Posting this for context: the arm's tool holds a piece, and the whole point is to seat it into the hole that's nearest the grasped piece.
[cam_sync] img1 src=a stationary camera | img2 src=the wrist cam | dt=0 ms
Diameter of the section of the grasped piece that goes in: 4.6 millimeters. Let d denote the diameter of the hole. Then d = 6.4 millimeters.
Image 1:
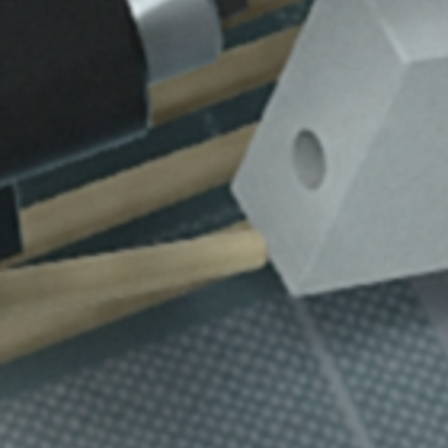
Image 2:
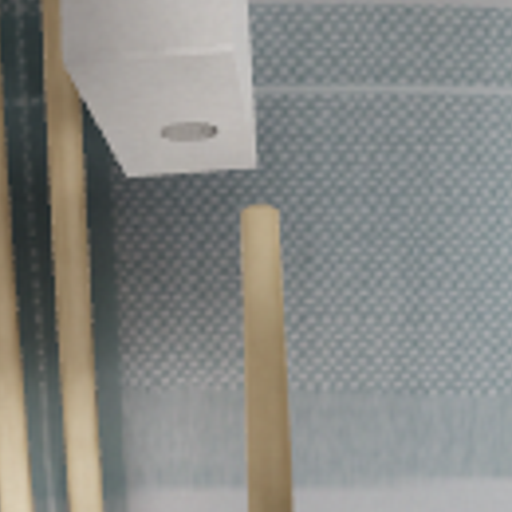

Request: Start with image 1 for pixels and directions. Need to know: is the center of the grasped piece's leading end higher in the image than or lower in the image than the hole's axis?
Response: Lower

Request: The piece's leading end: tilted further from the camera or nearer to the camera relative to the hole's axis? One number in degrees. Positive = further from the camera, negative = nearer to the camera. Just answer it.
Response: -2
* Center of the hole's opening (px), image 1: (308, 159)
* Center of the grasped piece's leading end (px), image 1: (261, 247)
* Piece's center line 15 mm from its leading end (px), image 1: (134, 271)
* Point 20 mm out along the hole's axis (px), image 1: (143, 188)
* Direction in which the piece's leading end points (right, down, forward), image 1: [0.91, -0.18, 0.37]
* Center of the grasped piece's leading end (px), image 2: (259, 206)
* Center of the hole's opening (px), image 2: (189, 132)
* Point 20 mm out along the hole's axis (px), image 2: (197, 311)
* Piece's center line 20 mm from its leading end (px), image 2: (266, 386)
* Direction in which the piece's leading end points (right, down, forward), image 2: [-0.03, -1.00, -0.04]
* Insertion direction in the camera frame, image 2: [-0.04, -1.00, -0.01]
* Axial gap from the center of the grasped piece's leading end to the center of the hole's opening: 7.7 mm
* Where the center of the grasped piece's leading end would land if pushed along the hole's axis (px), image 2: (255, 140)
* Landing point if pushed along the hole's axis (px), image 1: (324, 236)

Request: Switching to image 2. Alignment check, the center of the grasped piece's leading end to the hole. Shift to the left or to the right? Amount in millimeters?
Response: 7.2 mm left
